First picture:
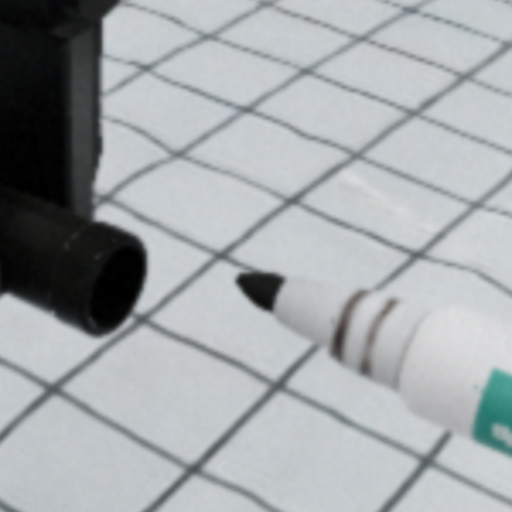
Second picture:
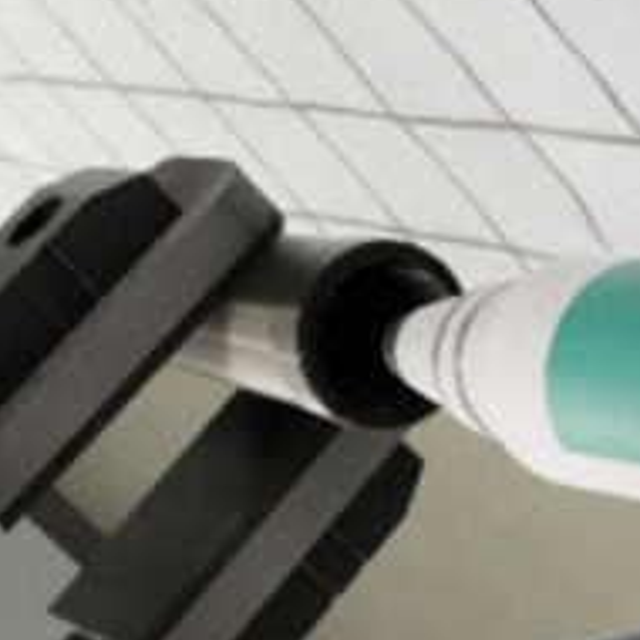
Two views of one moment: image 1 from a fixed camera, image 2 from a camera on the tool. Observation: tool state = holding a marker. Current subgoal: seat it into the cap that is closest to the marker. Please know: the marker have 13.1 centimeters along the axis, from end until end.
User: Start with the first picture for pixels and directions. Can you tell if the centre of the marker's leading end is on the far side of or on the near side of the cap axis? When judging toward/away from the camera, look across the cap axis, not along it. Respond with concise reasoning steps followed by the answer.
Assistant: The first picture: leading end at (237, 278), cap at (117, 287)
The second picture: leading end at (390, 343), cap at (389, 336)
Let g be the gap along the axis, d the offset away from the first picture's camera, and s the offset downward in the first picture
s ≈ -7.8 mm
In the first picture it looks 15.2 mm out along the axis: 0.86 g + 0.51 d + 0.01 s = 15.2
In the second picture it looks 0.5 mm across the axis (down is positive): -0.97 d - 0.24 s = 0.5
Solving: g = 16.9 mm, d = 1.4 mm
Final answer: Far side
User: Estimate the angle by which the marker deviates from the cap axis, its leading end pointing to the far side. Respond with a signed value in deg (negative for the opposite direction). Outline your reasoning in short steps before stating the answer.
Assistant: If it were straight, the marker would be seen about 64° from end-on
It's seen about 66° from end-on
Its rear end leans 66 - 64 = 2° to the far side, so its leading end points to the near side
Final answer: -2
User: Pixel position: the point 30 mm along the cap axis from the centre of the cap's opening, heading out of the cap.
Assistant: (290, 362)
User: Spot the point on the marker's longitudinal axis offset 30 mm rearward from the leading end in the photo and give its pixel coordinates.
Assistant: (426, 356)
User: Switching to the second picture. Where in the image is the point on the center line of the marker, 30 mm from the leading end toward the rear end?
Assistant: (574, 368)
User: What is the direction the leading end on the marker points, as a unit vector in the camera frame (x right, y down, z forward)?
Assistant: [-0.52, -0.09, 0.85]
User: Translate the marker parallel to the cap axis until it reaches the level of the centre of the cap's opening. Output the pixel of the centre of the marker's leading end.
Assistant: (302, 326)
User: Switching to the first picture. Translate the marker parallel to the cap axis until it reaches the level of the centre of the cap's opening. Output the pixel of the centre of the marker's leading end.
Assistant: (142, 239)
